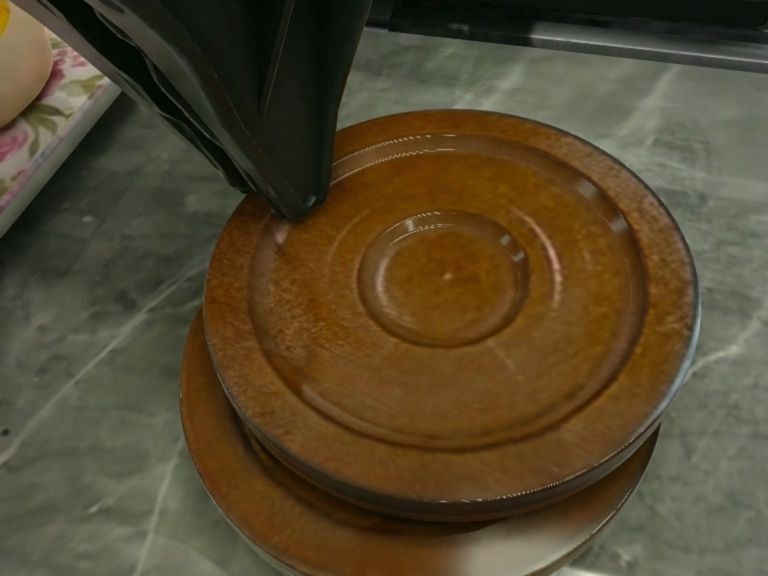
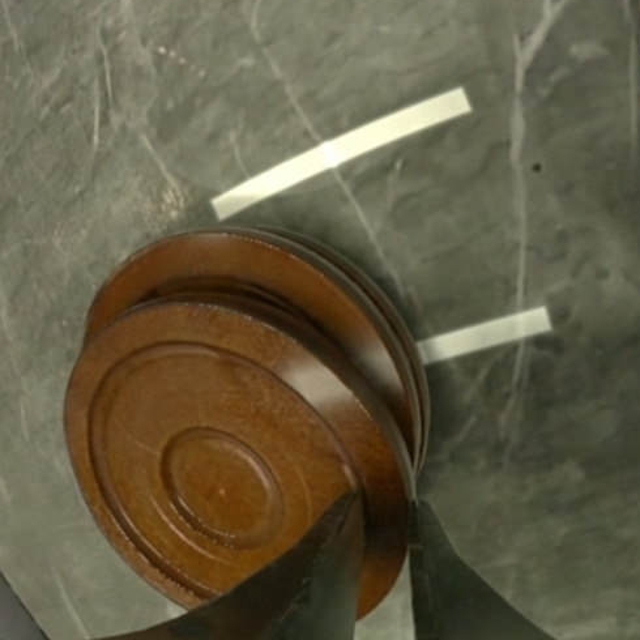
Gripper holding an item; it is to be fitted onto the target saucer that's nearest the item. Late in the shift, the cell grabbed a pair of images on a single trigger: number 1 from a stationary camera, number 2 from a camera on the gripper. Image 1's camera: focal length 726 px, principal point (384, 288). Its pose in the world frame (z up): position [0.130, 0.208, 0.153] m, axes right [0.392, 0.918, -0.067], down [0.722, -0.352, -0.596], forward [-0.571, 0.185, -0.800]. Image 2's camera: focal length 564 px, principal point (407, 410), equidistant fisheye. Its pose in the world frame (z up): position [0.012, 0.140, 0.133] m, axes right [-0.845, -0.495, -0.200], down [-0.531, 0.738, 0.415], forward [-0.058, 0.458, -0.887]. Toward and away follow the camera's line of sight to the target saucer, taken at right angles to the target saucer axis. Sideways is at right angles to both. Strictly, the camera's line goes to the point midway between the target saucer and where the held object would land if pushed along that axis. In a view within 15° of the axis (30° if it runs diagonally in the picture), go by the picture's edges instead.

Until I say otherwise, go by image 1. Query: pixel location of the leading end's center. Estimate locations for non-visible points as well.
(444, 296)
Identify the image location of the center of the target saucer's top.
(416, 347)
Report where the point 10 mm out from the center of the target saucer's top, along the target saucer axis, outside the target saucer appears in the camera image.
(414, 323)
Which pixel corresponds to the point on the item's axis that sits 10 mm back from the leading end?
(444, 270)
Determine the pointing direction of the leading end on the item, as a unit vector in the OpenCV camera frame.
[0.07, 0.60, 0.80]
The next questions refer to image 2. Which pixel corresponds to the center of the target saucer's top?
(222, 428)
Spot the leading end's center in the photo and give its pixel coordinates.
(230, 476)
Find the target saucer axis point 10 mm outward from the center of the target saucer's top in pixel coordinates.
(205, 444)
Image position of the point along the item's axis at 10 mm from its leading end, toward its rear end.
(215, 494)
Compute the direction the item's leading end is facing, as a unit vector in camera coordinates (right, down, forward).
[0.20, -0.42, 0.89]
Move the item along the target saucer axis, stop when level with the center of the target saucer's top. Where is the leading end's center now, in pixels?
(234, 472)
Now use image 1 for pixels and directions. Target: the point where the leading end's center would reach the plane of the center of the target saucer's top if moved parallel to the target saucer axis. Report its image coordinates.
(444, 301)
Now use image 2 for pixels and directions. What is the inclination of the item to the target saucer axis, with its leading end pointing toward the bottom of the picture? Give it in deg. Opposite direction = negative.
0
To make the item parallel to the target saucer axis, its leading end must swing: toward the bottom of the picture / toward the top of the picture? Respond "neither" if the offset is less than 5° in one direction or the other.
neither
